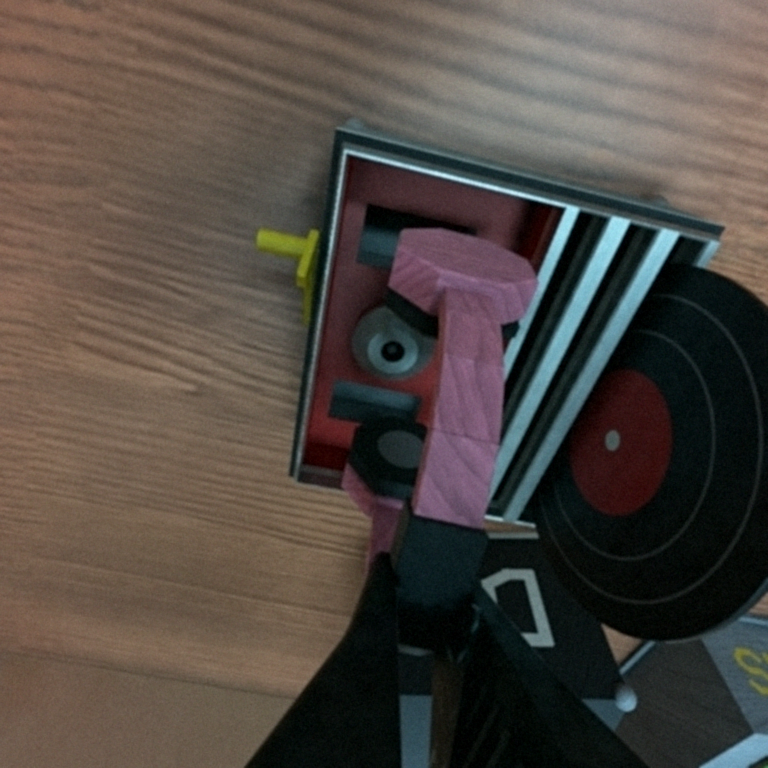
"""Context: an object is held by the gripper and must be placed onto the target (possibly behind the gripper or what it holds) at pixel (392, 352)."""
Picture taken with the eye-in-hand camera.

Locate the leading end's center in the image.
(423, 359)

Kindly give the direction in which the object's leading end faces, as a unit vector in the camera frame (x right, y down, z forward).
[0.09, -0.56, 0.82]

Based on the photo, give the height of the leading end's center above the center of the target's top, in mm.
8 mm

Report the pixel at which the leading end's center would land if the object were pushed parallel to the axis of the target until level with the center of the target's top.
(423, 351)

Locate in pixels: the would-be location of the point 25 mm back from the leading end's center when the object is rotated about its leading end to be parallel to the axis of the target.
(426, 391)

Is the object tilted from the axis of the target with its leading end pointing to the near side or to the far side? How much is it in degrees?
near side, 2°

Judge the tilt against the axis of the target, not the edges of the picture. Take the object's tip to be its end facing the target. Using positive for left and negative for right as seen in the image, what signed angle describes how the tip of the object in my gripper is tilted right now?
-3°

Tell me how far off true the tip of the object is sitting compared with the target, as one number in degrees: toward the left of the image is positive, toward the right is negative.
-3°

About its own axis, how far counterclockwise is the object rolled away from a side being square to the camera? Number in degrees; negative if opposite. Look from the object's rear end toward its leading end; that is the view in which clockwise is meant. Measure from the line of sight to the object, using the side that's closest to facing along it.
-14

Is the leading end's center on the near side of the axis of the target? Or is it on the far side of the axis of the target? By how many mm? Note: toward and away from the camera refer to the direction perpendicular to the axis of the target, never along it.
0 mm
